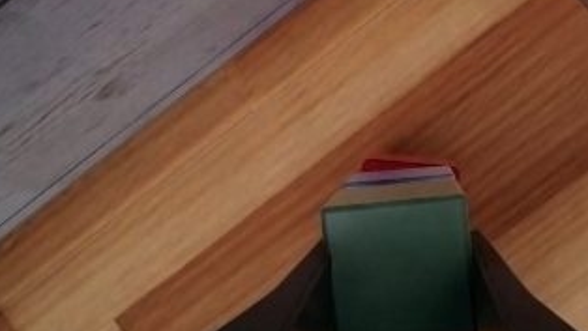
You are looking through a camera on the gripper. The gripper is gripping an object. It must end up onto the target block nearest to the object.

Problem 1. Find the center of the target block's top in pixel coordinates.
(402, 236)

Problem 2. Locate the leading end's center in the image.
(402, 242)

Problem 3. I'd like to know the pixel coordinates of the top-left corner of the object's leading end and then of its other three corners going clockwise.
(336, 189), (456, 177), (469, 297), (349, 307)

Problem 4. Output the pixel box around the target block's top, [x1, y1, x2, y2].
[340, 173, 465, 297]

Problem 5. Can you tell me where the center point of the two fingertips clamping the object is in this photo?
(401, 241)

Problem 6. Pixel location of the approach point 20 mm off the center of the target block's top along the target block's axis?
(400, 253)

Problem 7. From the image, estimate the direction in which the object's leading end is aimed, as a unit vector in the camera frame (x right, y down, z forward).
[0.05, 0.00, 1.00]

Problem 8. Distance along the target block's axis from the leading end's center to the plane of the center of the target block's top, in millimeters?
Unclear from nearly end-on: probably 0 to 18 mm. A look from the side would help.

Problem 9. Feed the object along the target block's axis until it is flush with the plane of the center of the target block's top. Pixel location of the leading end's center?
(403, 236)

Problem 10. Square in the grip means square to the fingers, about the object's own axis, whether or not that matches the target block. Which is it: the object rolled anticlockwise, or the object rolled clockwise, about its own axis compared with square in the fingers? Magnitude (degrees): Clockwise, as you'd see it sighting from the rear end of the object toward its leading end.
Anticlockwise, 6 degrees

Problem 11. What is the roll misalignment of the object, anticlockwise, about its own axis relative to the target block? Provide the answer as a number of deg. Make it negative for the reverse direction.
+1

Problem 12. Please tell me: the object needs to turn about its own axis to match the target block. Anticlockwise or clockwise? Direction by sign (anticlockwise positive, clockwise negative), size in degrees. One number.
-1

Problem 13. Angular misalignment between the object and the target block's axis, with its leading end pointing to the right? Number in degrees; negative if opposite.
-1

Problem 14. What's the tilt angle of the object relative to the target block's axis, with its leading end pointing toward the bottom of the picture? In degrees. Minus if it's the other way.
-1
